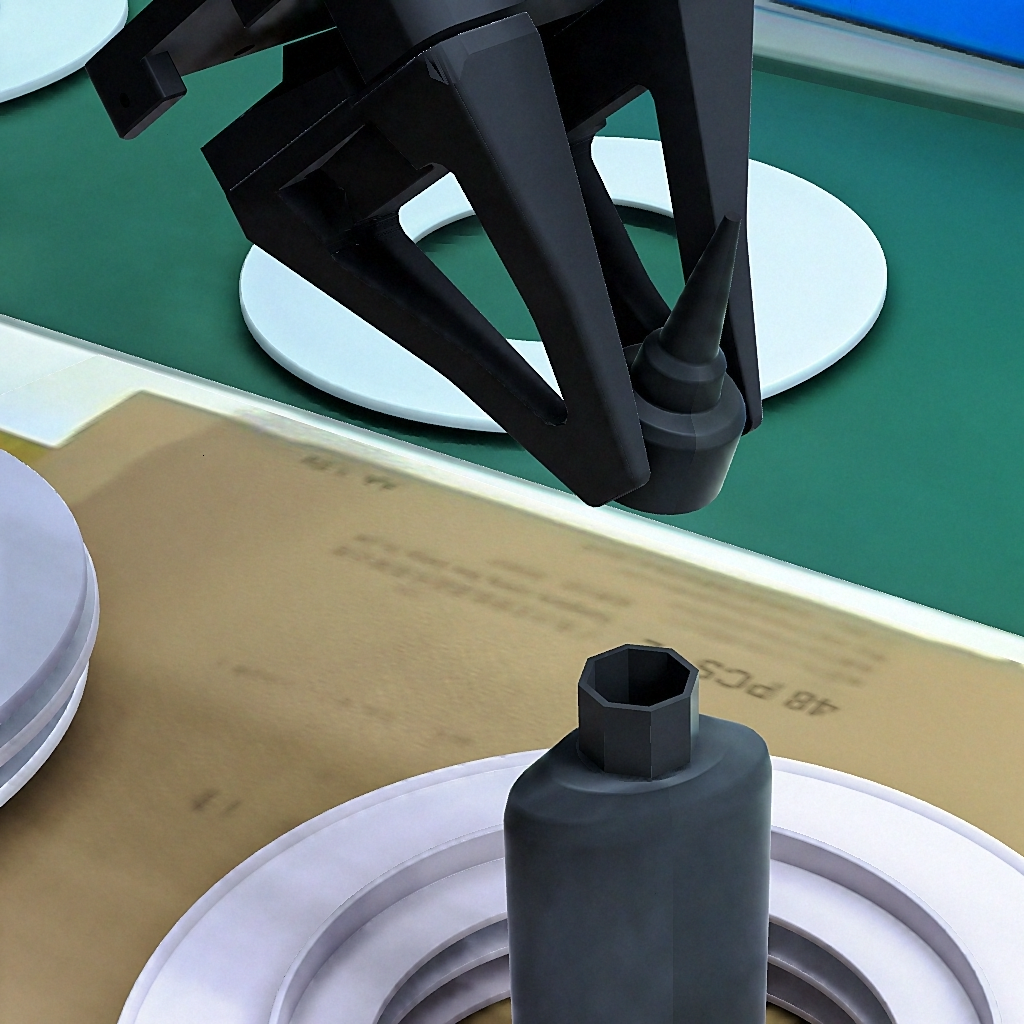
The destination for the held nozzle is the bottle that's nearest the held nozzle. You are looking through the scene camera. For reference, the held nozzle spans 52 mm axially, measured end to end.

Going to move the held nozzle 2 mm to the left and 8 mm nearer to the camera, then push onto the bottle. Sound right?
Not yet. Tilt the held nozzle's tail end 15° to the left and 11° further from the camera, pivoting on its leading end. Then make that move, and guide it straight on.
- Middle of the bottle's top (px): x=638, y=677
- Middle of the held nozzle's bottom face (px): x=647, y=462
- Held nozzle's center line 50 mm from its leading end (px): x=729, y=226
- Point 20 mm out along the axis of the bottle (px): x=638, y=577
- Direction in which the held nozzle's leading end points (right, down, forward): [-0.23, 0.73, 0.65]
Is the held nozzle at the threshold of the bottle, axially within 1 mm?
No
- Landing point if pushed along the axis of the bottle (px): x=648, y=650
